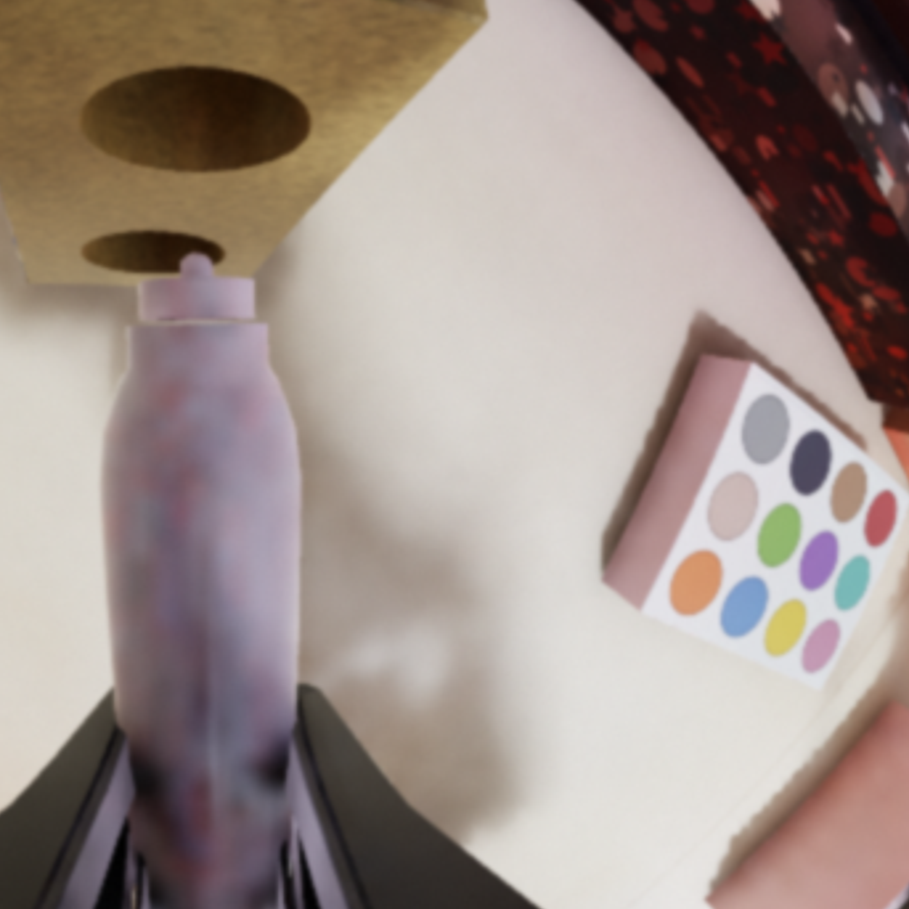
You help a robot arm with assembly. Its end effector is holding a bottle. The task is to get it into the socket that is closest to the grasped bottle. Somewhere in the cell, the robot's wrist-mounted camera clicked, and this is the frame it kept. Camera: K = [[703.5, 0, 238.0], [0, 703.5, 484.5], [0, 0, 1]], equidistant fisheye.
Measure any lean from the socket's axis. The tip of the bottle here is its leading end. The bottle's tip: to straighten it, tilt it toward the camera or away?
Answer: Away, by 11.3°.

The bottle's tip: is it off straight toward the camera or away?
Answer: Toward, by 11.3°.

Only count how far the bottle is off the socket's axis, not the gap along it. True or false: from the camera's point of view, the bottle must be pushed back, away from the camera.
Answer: True

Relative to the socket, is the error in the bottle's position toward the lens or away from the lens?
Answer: Toward the lens

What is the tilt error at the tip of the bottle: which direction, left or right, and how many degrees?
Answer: Left, 1.8°

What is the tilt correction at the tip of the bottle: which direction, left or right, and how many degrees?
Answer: Right, 1.8°
